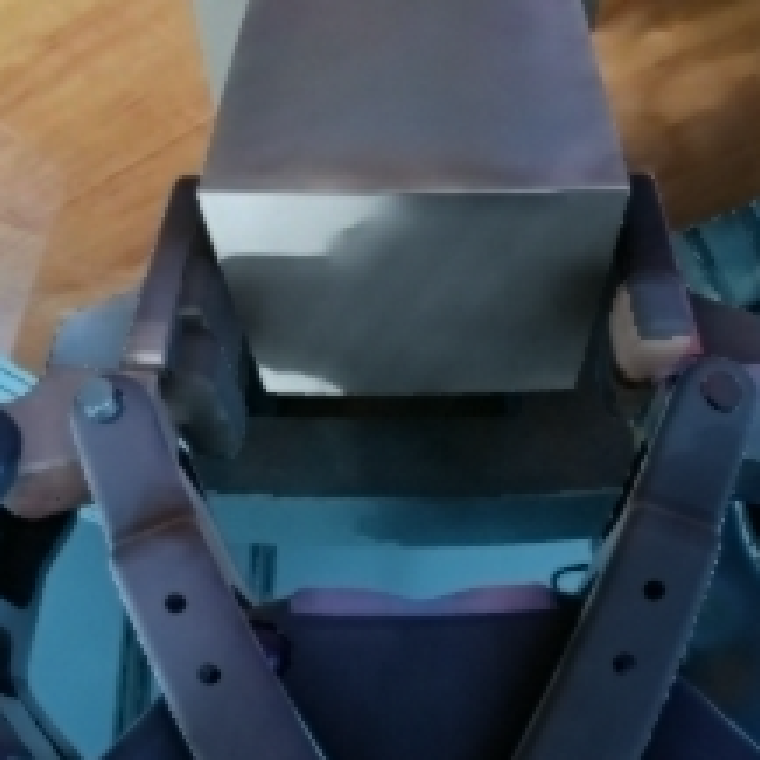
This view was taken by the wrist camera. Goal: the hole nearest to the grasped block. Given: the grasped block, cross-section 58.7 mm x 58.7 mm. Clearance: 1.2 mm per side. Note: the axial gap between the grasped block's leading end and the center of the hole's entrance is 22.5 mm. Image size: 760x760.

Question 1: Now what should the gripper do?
Move the grasped block 8.2 mm left and 6.9 mm away from the camera. Then push it straight in.
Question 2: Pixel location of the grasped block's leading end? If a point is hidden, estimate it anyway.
[419, 270]
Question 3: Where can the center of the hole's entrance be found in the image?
[384, 301]
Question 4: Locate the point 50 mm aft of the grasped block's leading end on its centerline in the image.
[414, 93]
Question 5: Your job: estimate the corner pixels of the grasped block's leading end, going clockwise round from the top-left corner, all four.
[294, 169], [542, 166], [574, 389], [265, 393]
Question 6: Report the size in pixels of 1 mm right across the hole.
4.2
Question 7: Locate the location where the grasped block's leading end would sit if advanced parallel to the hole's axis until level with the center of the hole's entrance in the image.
[420, 324]
